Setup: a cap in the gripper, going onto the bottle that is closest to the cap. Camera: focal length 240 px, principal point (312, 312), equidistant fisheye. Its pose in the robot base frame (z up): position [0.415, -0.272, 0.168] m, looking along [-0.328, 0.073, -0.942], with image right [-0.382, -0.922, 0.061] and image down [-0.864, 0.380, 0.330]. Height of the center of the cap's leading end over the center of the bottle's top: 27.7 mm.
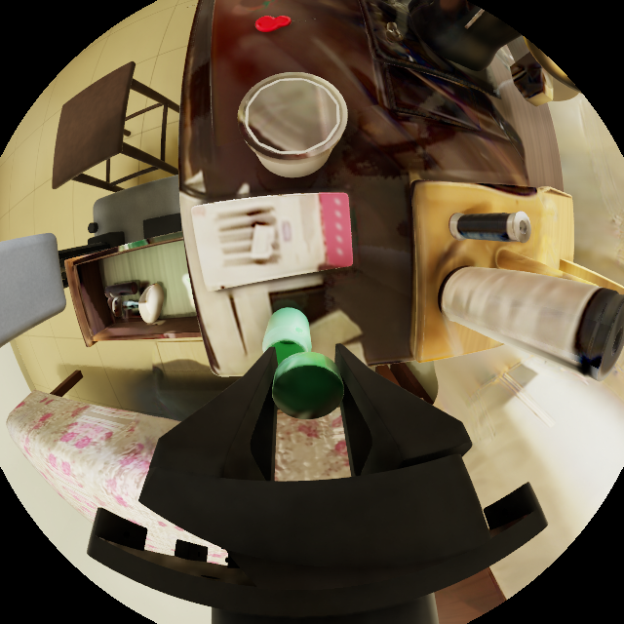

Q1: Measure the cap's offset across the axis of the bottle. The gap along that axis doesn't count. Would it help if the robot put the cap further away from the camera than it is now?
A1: Yes
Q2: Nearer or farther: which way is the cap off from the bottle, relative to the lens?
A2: Nearer
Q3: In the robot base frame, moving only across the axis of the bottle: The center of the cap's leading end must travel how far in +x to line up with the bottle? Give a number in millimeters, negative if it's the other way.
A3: -0.7
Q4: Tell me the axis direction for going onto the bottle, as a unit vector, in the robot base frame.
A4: [0.00, 0.00, -1.00]
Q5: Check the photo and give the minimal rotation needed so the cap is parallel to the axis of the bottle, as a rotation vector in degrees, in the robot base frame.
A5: [0, 1, 0]
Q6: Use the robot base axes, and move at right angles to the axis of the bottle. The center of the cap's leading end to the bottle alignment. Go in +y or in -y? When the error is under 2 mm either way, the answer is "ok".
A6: +y
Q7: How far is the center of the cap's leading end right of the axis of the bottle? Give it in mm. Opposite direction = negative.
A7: 10.4
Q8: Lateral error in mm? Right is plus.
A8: 10.4 mm
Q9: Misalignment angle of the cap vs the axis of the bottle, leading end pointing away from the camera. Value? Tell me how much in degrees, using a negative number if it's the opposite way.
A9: -1
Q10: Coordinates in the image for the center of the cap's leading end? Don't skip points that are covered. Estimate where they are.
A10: (307, 379)
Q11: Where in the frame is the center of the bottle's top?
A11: (286, 358)
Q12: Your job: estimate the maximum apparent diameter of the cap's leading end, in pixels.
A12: 66 px
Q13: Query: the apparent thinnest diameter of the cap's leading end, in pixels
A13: 53 px
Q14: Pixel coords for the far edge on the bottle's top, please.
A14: (286, 377)
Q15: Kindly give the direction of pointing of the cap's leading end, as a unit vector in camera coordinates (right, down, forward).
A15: [-0.06, -0.34, 0.94]
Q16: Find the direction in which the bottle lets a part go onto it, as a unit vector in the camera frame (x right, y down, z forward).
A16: [-0.06, -0.33, 0.94]
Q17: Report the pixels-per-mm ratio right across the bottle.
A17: 1.8
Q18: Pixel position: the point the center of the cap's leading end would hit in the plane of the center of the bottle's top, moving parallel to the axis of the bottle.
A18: (305, 350)
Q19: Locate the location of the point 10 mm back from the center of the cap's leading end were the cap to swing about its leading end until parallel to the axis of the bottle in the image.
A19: (308, 393)
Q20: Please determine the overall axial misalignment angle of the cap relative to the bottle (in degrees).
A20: 1°
